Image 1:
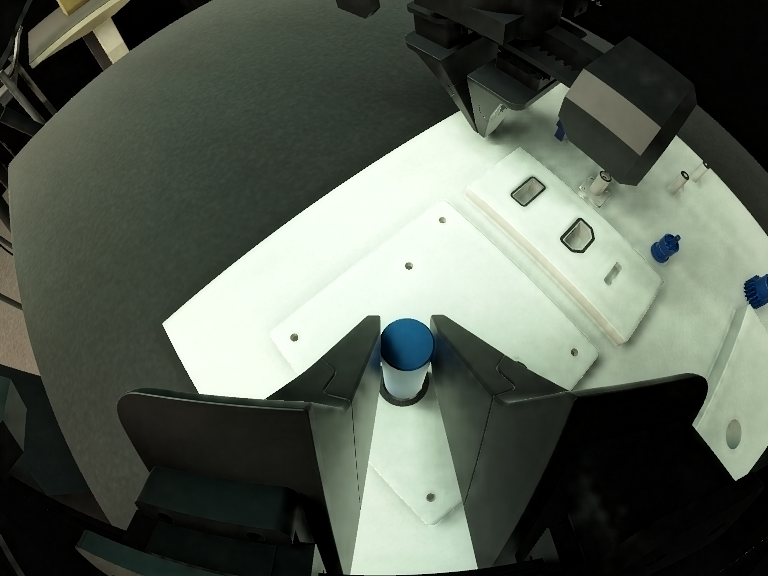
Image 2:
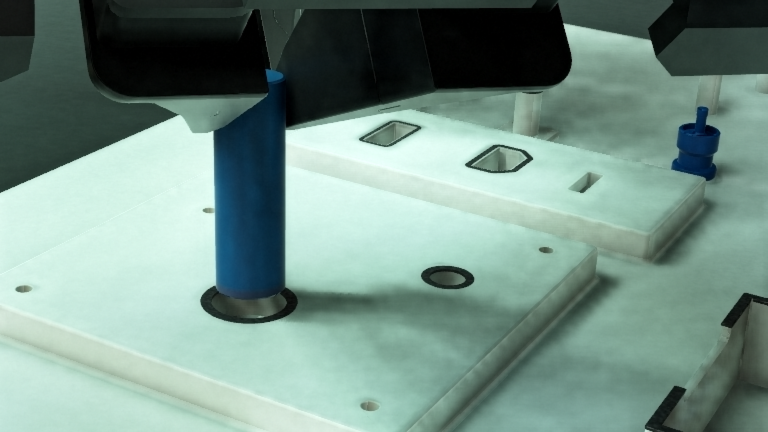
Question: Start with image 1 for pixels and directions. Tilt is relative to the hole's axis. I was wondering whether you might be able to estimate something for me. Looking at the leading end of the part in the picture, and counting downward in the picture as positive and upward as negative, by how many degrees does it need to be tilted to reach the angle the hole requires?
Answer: -5°
